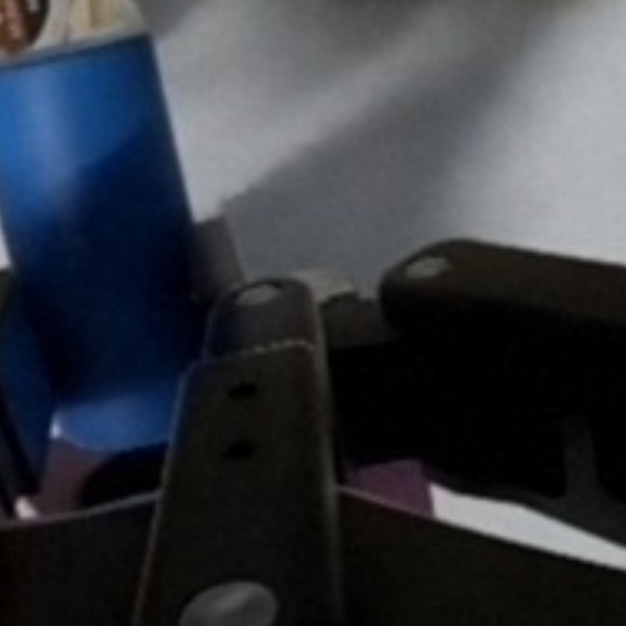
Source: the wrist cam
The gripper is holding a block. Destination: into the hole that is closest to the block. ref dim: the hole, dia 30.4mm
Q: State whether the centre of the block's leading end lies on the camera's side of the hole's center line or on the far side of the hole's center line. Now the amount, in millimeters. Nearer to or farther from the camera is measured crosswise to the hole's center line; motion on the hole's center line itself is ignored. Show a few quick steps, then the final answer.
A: Leading end at (145,406), hole at (168,479)
Gap along the axis ≈ 15.9 mm
Pushed straight in, it lands at (167,486)
Its miss has a component of 6.3 px towards the camera
Scale that way ≈ 2.87 px/mm
Offset = 6.3 / 2.87 = 2.2 mm
Answer: camera's side, 2.2 mm
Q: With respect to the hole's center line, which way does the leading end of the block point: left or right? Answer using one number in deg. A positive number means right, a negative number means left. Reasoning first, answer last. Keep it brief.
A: Leading end at (145,406)
50 mm back along its center line: (70,113)
If it were straight, that would be at (69,113)
The difference has a component of 0.8 px right
At about 6.58 px/mm, that's 0.8 / 6.58 = 0.1 mm
Its tail end leans asin(0.1 / 50) = 0° that way
Answer: 0
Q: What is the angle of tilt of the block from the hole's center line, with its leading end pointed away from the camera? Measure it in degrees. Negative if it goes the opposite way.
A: 0
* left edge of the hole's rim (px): (80,500)
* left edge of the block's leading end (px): (56,427)
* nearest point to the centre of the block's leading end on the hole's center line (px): (146,400)
